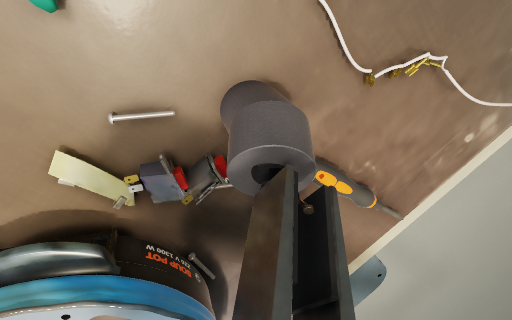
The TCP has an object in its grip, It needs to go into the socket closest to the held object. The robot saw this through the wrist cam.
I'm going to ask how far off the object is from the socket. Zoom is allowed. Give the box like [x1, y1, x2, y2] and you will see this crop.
[240, 140, 340, 240]
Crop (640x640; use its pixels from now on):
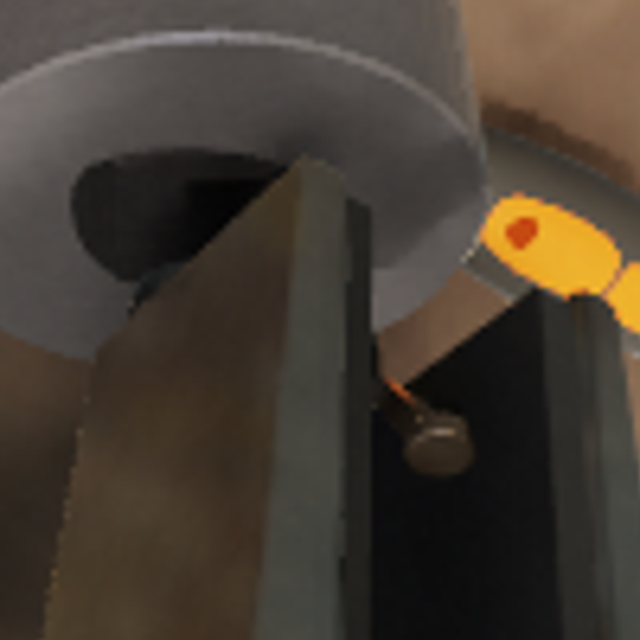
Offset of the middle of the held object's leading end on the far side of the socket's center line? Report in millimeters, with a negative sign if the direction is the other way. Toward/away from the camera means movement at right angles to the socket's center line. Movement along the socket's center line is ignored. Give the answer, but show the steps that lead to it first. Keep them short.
Leading end at (255, 346), socket at (200, 225)
Gap along the axis ≈ 12.6 mm
Pushed straight in, it lands at (247, 225)
Its miss has a component of 2.2 px further from the camera
Scale that way ≈ 6.53 px/mm
Offset = 2.2 / 6.53 = 0.3 mm
Answer: 0.3
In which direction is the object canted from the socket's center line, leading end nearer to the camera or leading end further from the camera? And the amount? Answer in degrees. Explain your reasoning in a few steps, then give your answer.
Leading end at (255, 346)
10 mm back along its center line: (253, 437)
If it were straight, that would be at (261, 450)
The difference has a component of 11.1 px nearer to the camera
At about 6.05 px/mm, that's 11.1 / 6.05 = 1.8 mm
Its tail end leans asin(1.8 / 10) = 10° that way, so its leading end points further from the camera
Answer: further, 10 degrees
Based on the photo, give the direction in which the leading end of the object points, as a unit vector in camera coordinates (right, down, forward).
[0.08, -0.66, 0.75]
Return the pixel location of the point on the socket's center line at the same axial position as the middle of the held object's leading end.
(205, 346)
